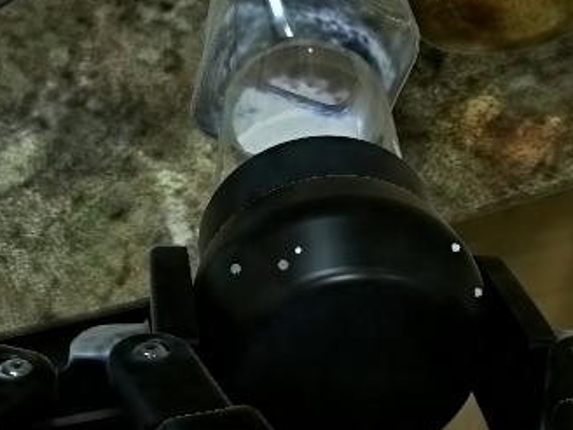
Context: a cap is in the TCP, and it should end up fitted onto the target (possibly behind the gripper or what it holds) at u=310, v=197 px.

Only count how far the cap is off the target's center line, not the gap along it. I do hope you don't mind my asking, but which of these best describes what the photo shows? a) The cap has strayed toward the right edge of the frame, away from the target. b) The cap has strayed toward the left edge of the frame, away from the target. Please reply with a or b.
a
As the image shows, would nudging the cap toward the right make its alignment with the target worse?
Yes
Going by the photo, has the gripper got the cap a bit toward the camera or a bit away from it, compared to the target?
A bit toward the camera, 7.0 mm.
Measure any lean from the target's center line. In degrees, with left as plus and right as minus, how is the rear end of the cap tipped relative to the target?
-5°
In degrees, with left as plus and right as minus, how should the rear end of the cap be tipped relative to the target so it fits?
+5°
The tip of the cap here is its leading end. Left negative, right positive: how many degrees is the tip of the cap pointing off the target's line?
-5°
